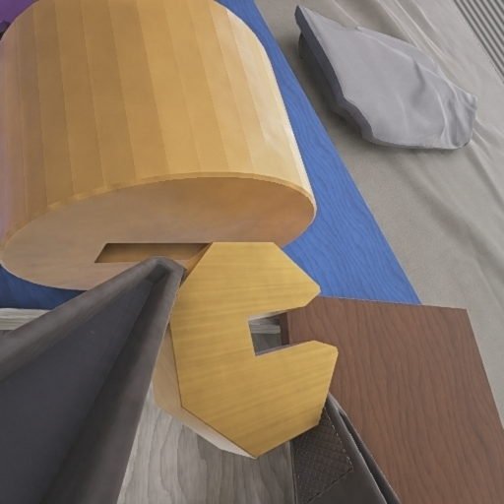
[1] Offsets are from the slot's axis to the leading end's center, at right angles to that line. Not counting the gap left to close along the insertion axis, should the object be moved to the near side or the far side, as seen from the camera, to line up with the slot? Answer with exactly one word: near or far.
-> far
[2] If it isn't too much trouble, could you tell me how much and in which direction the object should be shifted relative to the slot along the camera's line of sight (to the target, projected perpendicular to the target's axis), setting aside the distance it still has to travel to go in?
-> 15.4 mm away from the camera
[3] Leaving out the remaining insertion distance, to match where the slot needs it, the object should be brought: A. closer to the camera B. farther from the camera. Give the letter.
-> B
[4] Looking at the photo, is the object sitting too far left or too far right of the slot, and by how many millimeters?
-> Too far right, 14.0 mm
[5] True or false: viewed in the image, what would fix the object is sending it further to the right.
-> False
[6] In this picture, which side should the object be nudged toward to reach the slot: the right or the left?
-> It should be nudged toward the left.
